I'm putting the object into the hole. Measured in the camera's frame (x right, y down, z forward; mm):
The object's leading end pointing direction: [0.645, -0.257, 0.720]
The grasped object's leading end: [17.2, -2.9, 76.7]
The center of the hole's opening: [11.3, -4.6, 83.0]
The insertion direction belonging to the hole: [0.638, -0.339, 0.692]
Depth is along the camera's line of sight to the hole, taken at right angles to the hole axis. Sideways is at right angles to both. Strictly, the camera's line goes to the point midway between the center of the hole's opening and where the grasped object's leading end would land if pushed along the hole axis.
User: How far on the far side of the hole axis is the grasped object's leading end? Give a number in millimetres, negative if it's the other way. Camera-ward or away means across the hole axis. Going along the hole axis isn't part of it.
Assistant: -7.2

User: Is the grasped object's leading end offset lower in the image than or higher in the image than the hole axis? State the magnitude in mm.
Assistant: lower, 4.7 mm

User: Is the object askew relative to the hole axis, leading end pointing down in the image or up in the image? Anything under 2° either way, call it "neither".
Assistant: down

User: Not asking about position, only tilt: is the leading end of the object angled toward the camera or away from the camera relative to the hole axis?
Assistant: away
